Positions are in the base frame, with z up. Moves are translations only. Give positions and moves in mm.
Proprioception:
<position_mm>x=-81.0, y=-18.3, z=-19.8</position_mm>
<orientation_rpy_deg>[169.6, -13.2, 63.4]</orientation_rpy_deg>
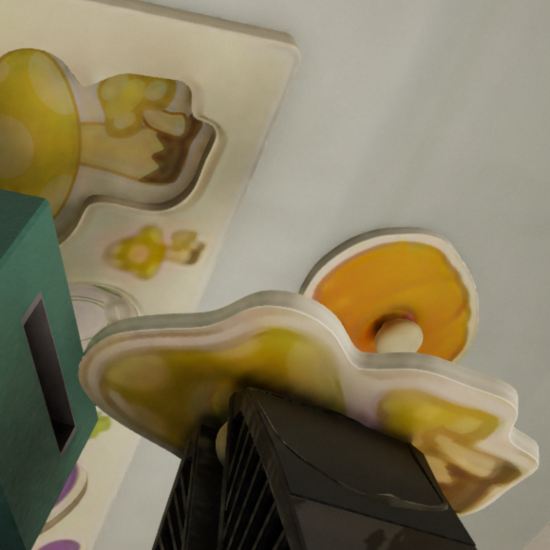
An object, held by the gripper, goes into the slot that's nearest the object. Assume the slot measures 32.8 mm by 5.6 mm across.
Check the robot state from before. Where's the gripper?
x=-81.0, y=-18.3, z=-19.8
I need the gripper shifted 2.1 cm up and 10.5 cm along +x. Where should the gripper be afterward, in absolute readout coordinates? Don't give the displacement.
x=24.0, y=-18.3, z=1.2
